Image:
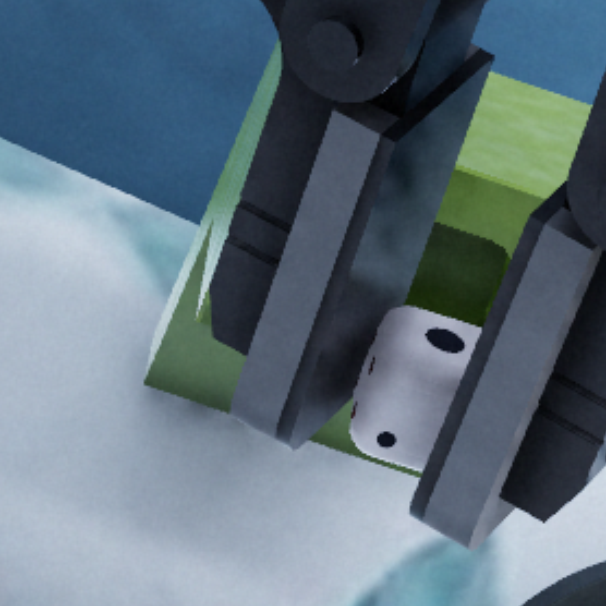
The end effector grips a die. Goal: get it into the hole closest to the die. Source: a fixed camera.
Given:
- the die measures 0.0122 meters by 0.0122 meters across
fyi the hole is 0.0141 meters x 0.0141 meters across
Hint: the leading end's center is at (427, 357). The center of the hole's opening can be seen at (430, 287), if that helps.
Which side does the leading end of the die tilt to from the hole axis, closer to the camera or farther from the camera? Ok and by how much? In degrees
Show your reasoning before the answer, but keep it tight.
Leading end at (427, 357)
10 mm back along its center line: (423, 413)
If it were straight, that would be at (423, 403)
The difference has a component of 10.0 px farther from the camera
At about 9.43 px/mm, that's 10.0 / 9.43 = 1.1 mm
Its rear end leans asin(1.1 / 10) = 6° that way, so its leading end points closer to the camera
=> closer, 6°

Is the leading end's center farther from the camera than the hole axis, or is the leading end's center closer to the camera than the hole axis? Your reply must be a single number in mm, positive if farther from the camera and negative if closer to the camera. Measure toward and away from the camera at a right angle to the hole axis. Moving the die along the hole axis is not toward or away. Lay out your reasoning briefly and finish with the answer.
Leading end at (427, 357), hole at (430, 287)
Gap along the axis ≈ 20.8 mm
Pushed straight in, it lands at (435, 265)
Its miss has a component of 22.4 px closer to the camera
Scale that way ≈ 9.06 px/mm
Offset = 22.4 / 9.06 = 2.5 mm
=> -2.5

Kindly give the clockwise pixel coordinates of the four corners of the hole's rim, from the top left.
(386, 205), (520, 250), (472, 369), (340, 324)

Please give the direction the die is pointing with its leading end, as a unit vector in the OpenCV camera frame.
[0.06, -0.52, 0.85]

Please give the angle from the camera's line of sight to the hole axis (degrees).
25°

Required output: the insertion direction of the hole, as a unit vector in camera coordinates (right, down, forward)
[0.07, -0.43, 0.90]

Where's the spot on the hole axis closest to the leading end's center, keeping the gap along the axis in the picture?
(421, 379)

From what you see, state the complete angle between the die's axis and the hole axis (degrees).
6°
